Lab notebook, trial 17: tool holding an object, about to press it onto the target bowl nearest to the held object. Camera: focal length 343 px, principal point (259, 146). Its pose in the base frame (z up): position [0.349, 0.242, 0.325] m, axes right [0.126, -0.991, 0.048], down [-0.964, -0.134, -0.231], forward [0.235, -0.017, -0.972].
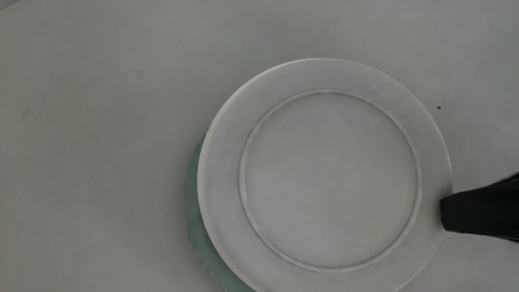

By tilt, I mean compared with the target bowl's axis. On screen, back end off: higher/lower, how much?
Lower, 5°
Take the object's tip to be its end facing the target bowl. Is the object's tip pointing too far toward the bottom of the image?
No
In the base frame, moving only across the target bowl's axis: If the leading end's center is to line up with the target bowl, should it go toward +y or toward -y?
+y
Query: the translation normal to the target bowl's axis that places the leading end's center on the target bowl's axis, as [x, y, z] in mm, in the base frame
[-10.8, 13.5, 0.0]
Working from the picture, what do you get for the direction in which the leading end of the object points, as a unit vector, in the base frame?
[0.10, -0.01, -1.00]
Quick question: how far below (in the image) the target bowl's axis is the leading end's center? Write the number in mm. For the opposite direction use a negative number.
-9.0
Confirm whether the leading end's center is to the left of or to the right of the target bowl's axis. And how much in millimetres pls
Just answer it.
right, 14.8 mm
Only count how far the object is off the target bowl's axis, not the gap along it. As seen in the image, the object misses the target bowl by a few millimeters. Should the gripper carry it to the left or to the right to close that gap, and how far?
To the left, 14.8 mm
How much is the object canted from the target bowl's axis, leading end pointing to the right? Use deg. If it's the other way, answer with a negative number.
1
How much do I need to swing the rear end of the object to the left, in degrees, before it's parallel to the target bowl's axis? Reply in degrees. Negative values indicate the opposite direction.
-1
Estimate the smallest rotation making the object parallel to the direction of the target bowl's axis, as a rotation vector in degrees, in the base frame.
[1, 6, 0]
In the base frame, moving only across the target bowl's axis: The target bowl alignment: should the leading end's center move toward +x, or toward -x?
-x
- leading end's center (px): (323, 178)
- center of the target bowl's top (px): (297, 195)
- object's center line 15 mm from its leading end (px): (328, 177)
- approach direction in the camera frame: [-0.05, 0.23, 0.97]
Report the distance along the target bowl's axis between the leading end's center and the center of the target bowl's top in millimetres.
Can't tell exactly from nearly end-on: probably 6 to 36 mm. A look from the side would help.
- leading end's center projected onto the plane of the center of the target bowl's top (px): (314, 184)
